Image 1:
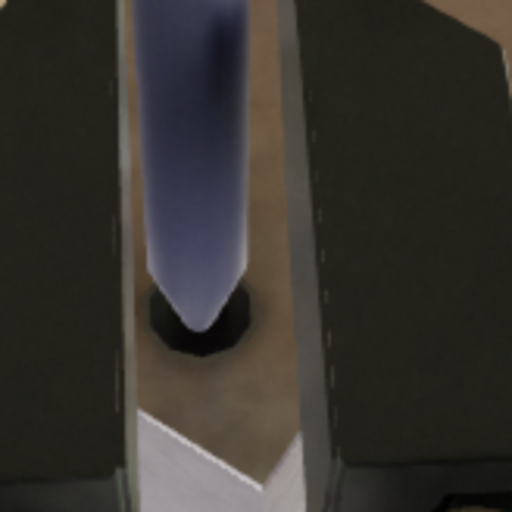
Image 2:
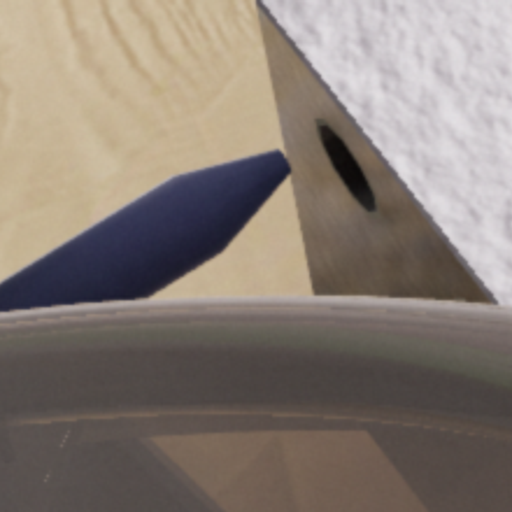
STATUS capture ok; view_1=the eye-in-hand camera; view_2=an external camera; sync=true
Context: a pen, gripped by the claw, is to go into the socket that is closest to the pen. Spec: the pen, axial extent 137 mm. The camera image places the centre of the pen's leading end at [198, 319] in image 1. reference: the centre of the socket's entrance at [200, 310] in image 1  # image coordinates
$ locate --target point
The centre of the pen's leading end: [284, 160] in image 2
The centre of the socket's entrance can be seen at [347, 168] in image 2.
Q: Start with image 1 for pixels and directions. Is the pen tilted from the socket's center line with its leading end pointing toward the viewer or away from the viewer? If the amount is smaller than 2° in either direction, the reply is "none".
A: none
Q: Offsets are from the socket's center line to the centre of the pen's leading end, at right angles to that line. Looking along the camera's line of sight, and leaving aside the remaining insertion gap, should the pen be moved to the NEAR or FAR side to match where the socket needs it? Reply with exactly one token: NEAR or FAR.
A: FAR
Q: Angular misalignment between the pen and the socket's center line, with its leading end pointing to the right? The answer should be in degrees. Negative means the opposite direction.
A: 0
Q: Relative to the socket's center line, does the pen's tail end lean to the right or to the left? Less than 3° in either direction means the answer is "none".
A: none
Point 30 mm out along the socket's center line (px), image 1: [197, 153]
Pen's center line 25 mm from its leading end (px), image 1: [195, 183]
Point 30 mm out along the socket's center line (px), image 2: [138, 295]
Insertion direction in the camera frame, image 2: [0.84, -0.51, 0.15]
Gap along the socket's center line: 7 mm
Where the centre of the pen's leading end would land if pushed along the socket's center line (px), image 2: [331, 132]
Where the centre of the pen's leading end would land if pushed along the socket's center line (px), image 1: [199, 350]
